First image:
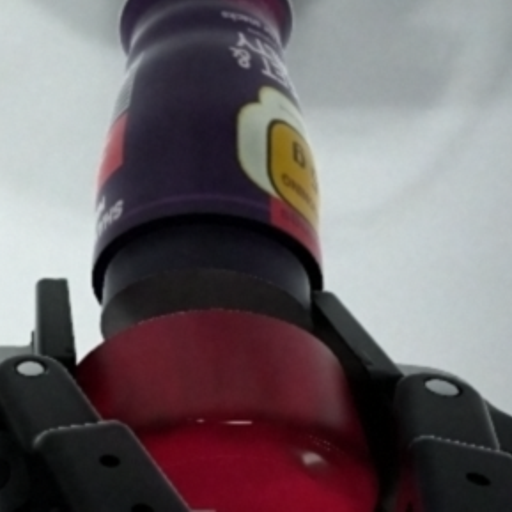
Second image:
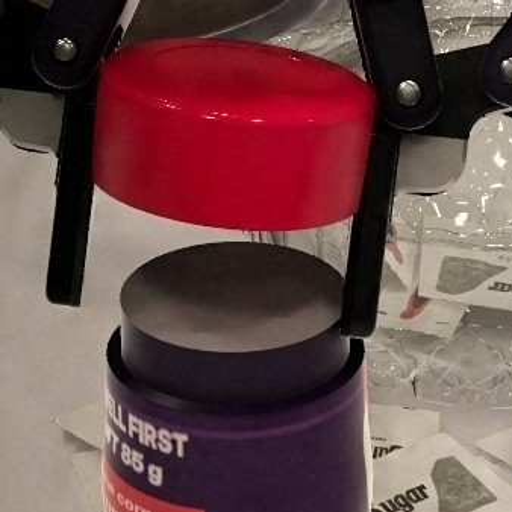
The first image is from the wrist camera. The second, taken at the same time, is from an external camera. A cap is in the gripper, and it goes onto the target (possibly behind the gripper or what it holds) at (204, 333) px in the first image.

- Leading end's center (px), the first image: (201, 406)
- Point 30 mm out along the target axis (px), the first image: (204, 476)
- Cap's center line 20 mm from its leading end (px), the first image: (218, 508)
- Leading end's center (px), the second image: (226, 184)
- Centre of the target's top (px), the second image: (234, 295)
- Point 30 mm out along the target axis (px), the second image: (232, 148)
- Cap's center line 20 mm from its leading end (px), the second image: (238, 79)
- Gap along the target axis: 19.7 mm
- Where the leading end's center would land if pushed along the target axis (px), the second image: (228, 280)
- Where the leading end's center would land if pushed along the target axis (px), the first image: (201, 316)
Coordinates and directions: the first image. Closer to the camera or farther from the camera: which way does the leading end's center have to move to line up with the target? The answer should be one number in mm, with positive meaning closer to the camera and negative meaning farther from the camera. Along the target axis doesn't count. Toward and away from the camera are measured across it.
-5.9
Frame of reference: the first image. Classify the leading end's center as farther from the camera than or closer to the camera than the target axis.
Closer
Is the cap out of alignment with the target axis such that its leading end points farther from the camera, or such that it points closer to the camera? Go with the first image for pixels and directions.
Farther
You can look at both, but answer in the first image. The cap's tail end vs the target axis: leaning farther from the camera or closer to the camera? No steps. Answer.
Closer
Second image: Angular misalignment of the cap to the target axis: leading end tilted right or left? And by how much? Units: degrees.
Left, 7°
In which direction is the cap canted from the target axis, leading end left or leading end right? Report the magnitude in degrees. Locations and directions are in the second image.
Left, 7°
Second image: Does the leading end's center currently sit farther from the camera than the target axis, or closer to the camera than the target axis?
Farther
